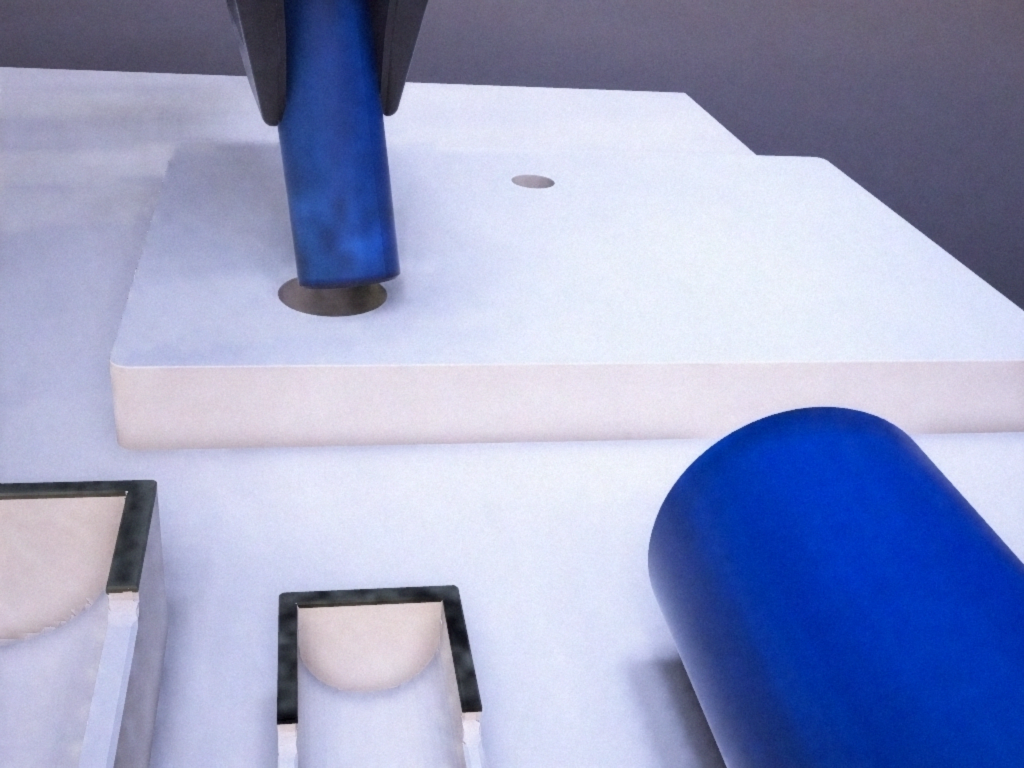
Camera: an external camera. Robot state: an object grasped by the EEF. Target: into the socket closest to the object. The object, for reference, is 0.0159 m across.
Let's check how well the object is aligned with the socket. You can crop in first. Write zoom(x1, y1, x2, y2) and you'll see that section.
zoom(120, 0, 590, 470)
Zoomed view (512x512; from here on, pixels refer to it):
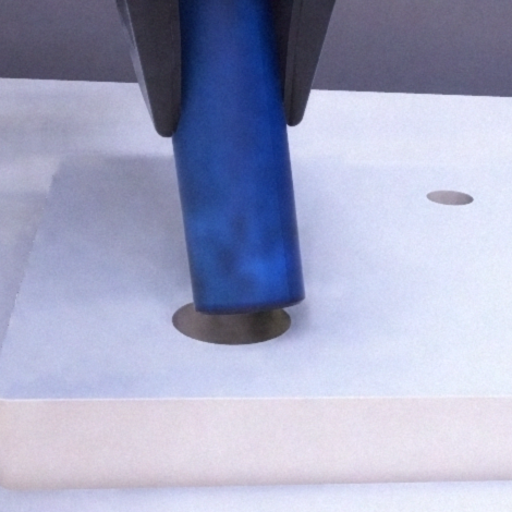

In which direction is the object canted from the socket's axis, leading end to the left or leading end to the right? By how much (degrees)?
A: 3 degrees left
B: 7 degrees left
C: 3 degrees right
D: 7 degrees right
D

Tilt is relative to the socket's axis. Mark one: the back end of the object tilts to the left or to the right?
left

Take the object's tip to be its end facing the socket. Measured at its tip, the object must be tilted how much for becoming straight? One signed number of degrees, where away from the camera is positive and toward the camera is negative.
+17°

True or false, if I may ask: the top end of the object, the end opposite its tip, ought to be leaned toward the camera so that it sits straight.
True

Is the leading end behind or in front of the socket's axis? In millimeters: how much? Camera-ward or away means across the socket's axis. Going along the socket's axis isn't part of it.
In front, 3.9 mm

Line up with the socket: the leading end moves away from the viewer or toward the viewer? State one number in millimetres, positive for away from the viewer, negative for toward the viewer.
3.9
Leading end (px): (250, 306)
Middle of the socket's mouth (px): (231, 319)
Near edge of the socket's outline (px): (231, 344)
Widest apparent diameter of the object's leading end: 112 px
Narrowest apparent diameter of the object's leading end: 13 px
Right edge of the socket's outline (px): (290, 320)
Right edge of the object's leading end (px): (306, 300)
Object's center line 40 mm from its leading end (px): (215, 15)
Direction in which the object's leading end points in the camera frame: [0.09, 0.97, 0.22]
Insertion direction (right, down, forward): [-0.08, 0.88, 0.47]
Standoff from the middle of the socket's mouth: 3.8 mm
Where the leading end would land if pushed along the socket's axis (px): (250, 330)
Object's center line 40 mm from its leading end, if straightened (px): (254, 18)
